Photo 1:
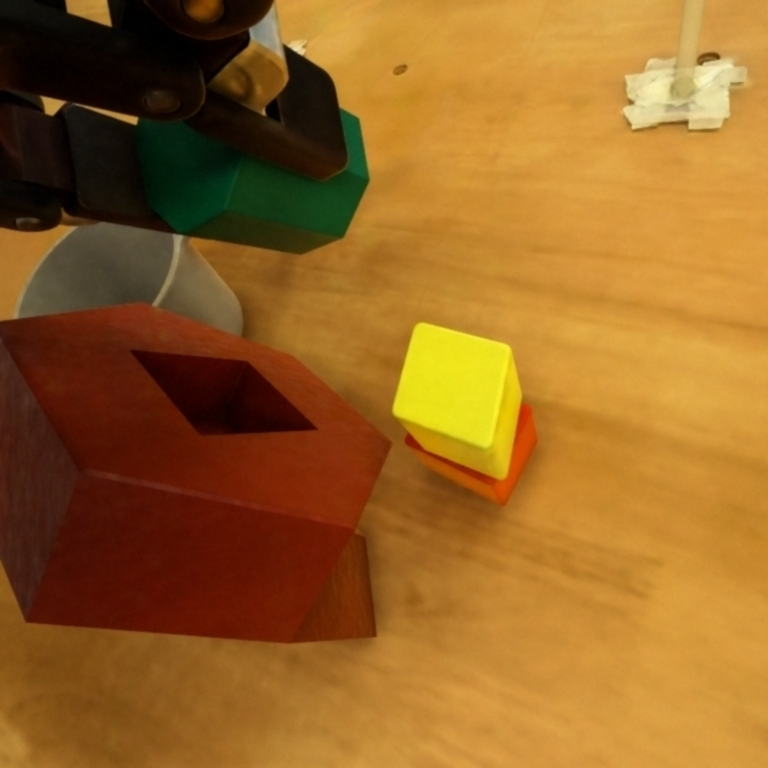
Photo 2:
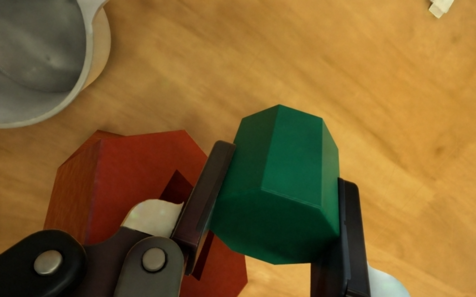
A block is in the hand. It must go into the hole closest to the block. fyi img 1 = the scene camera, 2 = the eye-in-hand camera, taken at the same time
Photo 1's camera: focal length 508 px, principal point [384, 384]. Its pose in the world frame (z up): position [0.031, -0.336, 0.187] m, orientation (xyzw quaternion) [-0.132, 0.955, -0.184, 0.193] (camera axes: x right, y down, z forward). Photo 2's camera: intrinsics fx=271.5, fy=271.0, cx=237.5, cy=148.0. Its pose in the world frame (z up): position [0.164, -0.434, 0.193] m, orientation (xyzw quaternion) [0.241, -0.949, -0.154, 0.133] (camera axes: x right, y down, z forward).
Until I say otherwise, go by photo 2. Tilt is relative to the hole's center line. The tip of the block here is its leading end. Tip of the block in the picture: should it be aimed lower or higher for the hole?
lower
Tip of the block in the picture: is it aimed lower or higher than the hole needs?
higher
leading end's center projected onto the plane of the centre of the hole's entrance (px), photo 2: [162, 219]
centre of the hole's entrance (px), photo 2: [187, 221]
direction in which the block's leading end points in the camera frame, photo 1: [-0.45, 0.80, 0.40]
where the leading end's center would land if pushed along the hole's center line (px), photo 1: [176, 365]
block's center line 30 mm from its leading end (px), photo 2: [309, 177]
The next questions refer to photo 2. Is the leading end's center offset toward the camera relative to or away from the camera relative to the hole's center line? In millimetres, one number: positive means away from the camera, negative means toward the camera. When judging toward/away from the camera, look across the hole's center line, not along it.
-14.8
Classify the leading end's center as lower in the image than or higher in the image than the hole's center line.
higher
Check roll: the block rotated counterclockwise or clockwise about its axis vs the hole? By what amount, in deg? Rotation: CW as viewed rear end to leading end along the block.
counterclockwise, 5°
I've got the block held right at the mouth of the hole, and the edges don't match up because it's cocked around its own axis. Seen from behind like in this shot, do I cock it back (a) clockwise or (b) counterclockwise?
a
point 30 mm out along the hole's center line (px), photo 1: [271, 294]
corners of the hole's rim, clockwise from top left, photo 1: [128, 349], [247, 360], [319, 430], [200, 435]
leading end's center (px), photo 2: [232, 193]
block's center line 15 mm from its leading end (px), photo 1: [251, 174]
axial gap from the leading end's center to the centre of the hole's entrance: 39.4 mm
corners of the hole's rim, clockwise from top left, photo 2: [176, 168], [220, 216], [199, 281], [140, 230]
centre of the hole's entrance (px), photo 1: [228, 391]
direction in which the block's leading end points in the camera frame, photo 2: [-0.82, 0.26, 0.51]
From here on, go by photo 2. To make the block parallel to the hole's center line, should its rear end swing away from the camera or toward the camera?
away
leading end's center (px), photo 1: [230, 231]
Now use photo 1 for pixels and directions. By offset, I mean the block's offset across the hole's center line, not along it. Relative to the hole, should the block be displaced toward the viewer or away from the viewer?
Toward the viewer
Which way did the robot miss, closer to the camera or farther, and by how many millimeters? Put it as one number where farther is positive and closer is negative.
+4.3 mm
